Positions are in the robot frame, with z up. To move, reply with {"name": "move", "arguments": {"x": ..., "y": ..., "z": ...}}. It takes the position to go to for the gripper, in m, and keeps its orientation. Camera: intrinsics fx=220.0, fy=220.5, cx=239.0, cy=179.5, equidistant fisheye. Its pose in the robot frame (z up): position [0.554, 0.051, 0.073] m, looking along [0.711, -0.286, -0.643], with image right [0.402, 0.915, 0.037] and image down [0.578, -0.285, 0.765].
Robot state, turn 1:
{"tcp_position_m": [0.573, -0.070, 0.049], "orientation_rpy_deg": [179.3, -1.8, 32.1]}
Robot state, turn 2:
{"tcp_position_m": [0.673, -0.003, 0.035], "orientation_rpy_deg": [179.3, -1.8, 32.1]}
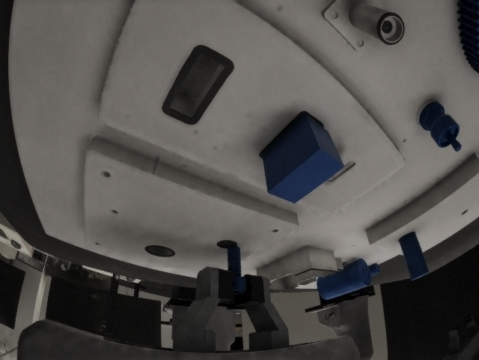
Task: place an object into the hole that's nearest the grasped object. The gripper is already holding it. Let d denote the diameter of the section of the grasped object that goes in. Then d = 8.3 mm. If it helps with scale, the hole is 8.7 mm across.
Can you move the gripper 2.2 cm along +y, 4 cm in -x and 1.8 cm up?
{"name": "move", "arguments": {"x": 0.633, "y": 0.019, "z": 0.053}}

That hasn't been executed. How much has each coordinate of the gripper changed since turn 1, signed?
[0.100, 0.067, -0.014]
